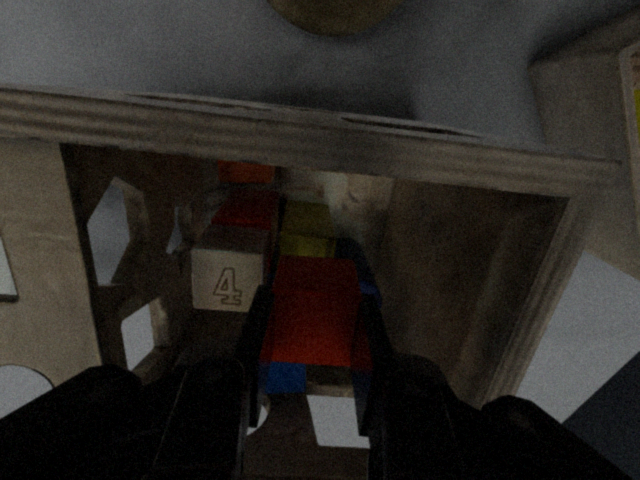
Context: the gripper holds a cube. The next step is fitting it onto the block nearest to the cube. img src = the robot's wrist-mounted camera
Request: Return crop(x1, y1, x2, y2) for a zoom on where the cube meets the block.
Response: crop(230, 160, 450, 380)
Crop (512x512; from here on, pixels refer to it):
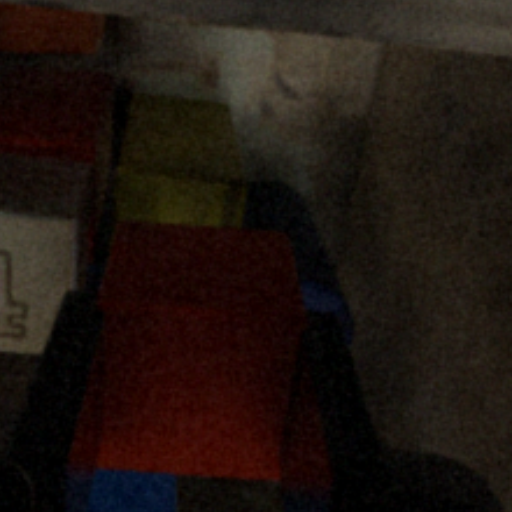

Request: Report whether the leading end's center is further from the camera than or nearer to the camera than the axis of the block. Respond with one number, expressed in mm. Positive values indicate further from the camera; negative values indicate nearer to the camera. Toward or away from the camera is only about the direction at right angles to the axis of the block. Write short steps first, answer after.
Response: Leading end at [198, 298], block at [175, 234]
Gap along the axis ≈ 34.7 mm
Pushed straight on, it lands at [193, 211]
Its miss has a component of 22.0 px nearer to the camera
Scale that way ≈ 4.13 px/mm
Offset = 22.0 / 4.13 = 5.3 mm
=> -5.3

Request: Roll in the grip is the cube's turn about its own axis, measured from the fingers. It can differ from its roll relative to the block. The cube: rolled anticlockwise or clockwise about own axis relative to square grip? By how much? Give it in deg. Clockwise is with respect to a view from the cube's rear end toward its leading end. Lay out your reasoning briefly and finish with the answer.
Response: Across its leading end, its midline runs from [115, 291] to [280, 304]
Square in the fingers, that would run from [115, 290] to [280, 305]
So it's rolled about 1° anticlockwise
=> 1° anticlockwise

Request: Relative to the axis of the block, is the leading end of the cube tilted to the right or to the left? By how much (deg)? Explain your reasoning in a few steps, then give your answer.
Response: Leading end at [198, 298]
20 mm back along its center line: [195, 368]
If it were straight, that would be at [202, 370]
The difference has a component of 7.2 px to the left
At about 6.74 px/mm, that's 7.2 / 6.74 = 1.1 mm
Its rear end leans asin(1.1 / 20) = 3° that way, so its leading end points to the right
=> 3° right

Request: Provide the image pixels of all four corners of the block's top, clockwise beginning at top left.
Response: [116, 167], [249, 181], [230, 295], [106, 283]

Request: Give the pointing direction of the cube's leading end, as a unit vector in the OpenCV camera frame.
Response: [0.01, -0.39, 0.92]
